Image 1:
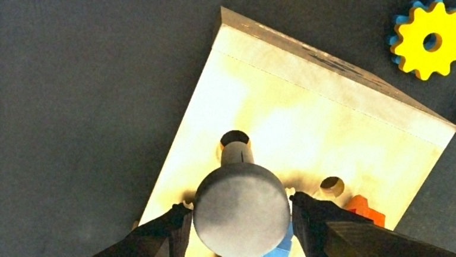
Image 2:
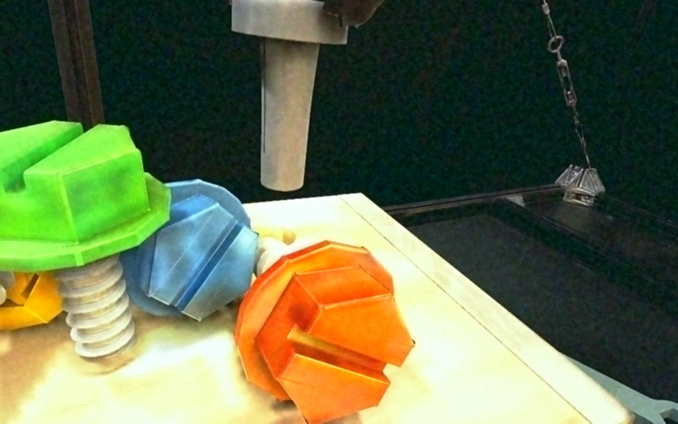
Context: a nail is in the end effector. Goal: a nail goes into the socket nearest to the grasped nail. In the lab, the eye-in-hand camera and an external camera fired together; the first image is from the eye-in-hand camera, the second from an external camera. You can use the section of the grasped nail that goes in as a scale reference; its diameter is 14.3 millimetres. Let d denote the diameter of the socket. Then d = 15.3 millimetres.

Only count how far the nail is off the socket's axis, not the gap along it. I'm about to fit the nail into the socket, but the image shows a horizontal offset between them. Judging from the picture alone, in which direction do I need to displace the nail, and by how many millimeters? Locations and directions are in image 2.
Left, 2 mm.
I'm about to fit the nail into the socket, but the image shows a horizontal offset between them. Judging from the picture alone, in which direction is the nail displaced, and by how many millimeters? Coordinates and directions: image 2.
Right, 2 mm.
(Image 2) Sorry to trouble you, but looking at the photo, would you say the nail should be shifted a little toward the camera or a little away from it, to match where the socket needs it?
toward
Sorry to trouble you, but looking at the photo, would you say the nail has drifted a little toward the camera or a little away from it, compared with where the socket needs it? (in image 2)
away
